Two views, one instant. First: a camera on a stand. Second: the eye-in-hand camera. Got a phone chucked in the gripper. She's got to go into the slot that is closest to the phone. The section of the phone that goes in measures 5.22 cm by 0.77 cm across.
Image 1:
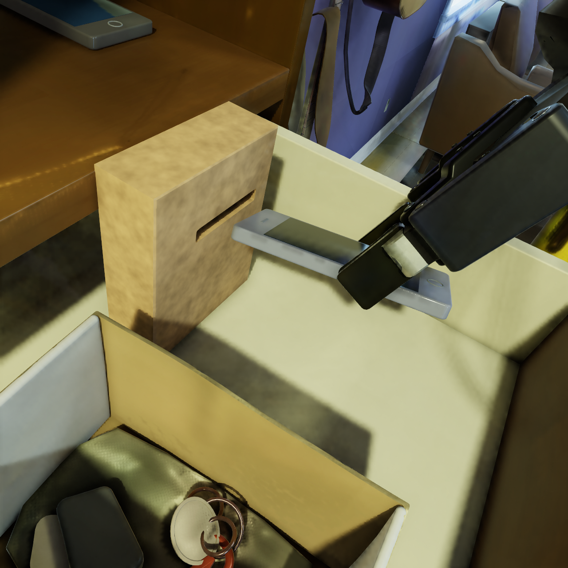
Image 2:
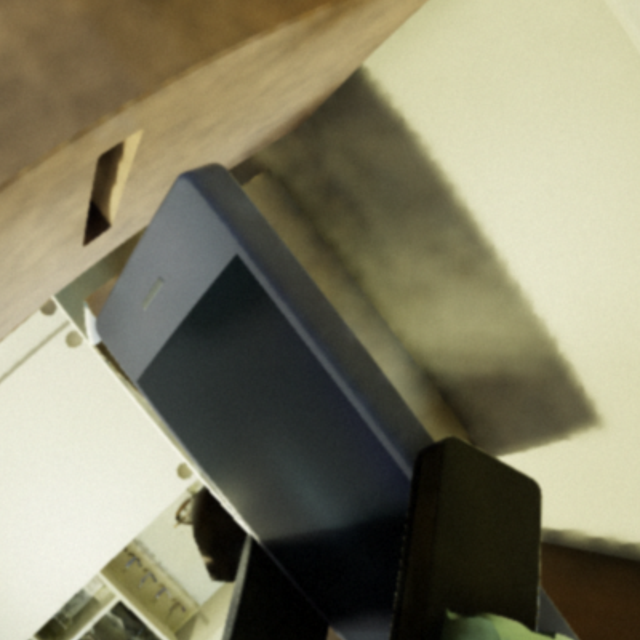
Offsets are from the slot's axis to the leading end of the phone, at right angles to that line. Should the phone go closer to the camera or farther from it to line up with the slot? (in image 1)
Closer
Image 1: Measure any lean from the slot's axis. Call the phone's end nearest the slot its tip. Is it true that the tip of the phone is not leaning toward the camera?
No
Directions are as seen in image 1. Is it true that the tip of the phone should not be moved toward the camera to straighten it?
Yes
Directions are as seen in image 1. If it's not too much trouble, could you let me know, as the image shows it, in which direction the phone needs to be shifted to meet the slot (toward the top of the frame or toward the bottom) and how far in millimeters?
Toward the bottom of the frame, 2.2 mm
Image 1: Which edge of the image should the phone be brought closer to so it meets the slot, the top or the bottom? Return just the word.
bottom
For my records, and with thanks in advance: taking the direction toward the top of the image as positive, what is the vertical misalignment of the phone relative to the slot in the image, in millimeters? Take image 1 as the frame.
+2.2 mm
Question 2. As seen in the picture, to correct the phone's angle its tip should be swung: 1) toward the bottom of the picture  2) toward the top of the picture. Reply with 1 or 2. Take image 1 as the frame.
2
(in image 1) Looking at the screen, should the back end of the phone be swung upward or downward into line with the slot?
downward
